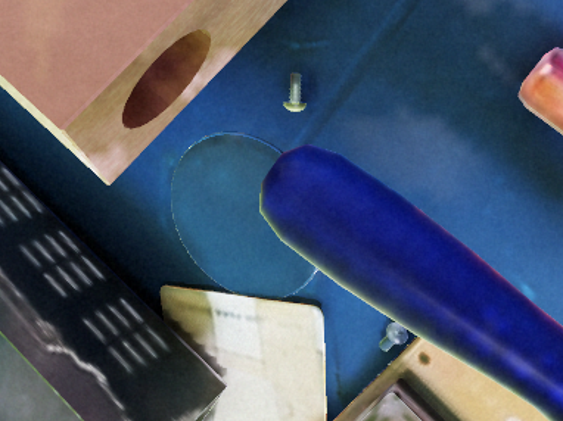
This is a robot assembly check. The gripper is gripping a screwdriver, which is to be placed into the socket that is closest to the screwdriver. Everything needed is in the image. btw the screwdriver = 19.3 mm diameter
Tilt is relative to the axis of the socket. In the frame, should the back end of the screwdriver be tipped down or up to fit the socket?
down
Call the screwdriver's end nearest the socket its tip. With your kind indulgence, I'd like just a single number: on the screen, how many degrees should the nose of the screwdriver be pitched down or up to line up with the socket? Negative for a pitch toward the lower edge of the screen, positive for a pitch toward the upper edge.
+5°
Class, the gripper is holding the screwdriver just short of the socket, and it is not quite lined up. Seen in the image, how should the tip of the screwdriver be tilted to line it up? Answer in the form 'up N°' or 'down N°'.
up 5°
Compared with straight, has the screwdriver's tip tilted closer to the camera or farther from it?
Closer to the camera.
